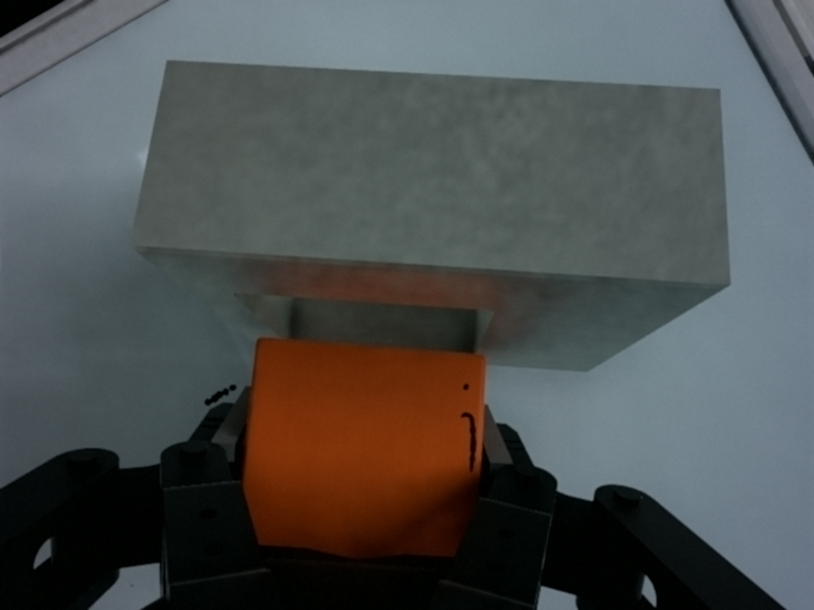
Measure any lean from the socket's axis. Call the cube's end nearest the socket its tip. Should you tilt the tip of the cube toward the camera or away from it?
away
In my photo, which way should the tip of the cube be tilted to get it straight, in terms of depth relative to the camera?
Away from the camera
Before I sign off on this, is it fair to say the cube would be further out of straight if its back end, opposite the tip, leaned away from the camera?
Yes
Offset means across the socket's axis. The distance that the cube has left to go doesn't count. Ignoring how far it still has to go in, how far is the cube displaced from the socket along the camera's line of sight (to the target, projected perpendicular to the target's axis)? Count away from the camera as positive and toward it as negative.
+16.0 mm
